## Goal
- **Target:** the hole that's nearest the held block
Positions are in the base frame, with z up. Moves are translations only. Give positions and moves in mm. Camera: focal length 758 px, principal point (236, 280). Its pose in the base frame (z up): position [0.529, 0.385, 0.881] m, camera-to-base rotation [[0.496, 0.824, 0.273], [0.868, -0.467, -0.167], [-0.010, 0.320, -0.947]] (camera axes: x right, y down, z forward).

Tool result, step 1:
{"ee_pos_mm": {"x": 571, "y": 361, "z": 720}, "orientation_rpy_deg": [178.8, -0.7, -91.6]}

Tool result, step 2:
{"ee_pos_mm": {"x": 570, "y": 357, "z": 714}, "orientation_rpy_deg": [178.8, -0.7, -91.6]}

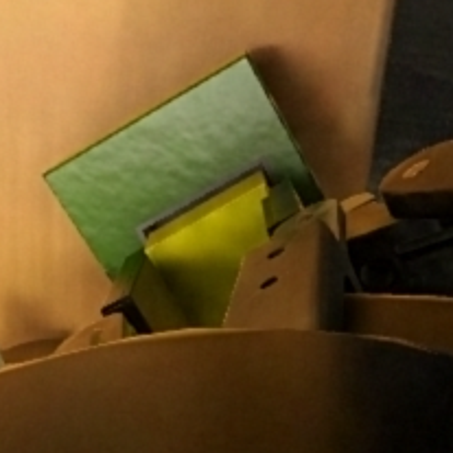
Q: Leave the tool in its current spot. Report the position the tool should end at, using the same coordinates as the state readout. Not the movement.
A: {"x": 570, "y": 357, "z": 714}
